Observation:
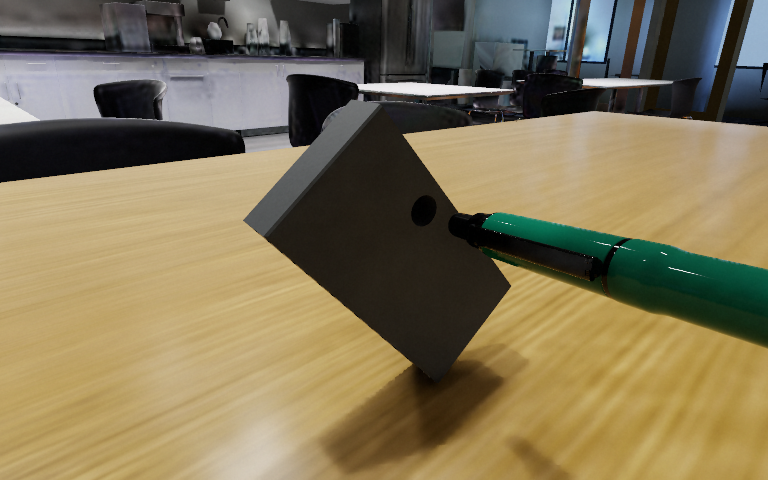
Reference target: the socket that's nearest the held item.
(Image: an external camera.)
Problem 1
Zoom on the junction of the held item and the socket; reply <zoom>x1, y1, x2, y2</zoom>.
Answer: <zoom>390, 120, 590, 320</zoom>
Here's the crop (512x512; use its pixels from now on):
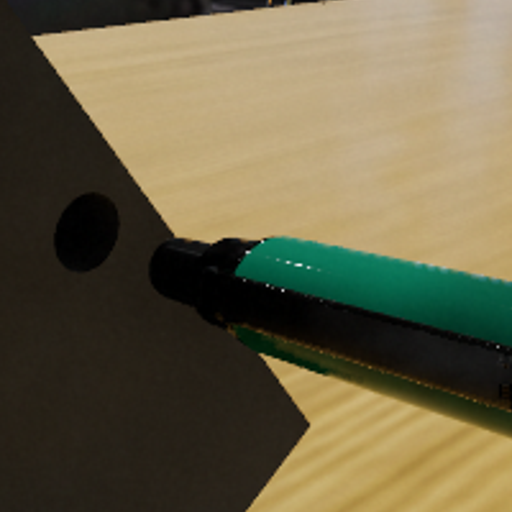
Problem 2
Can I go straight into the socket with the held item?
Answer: No. Tilt the held item's back end 4° toward the bottom of the picture and 12° away from the viewer, pivoting on its leading end. Then guide it straight in.
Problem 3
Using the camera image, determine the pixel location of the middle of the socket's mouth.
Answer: (87, 232)
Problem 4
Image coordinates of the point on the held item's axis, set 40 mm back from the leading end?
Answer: (451, 342)
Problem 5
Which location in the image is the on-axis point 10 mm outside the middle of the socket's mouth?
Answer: (144, 255)
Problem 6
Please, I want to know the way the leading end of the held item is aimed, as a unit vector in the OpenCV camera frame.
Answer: [-0.43, -0.18, 0.89]
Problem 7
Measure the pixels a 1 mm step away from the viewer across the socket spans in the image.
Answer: 6.3
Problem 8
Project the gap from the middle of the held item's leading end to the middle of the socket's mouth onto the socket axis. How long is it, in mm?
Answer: 14.3 mm
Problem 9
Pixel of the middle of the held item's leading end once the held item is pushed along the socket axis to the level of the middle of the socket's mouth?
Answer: (84, 232)
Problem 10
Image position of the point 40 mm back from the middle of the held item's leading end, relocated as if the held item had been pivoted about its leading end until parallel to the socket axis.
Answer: (496, 398)
